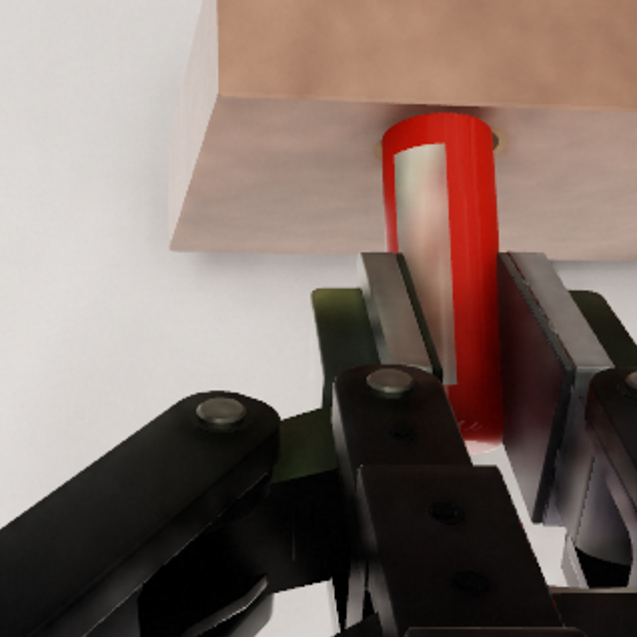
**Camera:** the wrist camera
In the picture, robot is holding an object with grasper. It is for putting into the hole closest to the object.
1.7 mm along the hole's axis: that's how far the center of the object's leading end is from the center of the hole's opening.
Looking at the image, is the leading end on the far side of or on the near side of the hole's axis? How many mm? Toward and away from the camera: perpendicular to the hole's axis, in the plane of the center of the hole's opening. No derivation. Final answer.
8.7 mm to the near side

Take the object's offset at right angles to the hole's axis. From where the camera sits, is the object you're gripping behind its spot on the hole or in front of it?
In front

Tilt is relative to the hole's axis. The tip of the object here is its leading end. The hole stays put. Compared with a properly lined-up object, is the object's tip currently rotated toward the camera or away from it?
The tip is rotated 4° away from the camera.
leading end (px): [436, 136]
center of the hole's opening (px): [439, 146]
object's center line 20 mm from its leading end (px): [442, 264]
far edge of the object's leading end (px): [437, 159]
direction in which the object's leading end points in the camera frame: [0.01, -0.96, 0.29]
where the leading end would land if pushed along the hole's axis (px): [435, 126]
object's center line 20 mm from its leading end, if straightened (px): [444, 267]
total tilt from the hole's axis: 4°
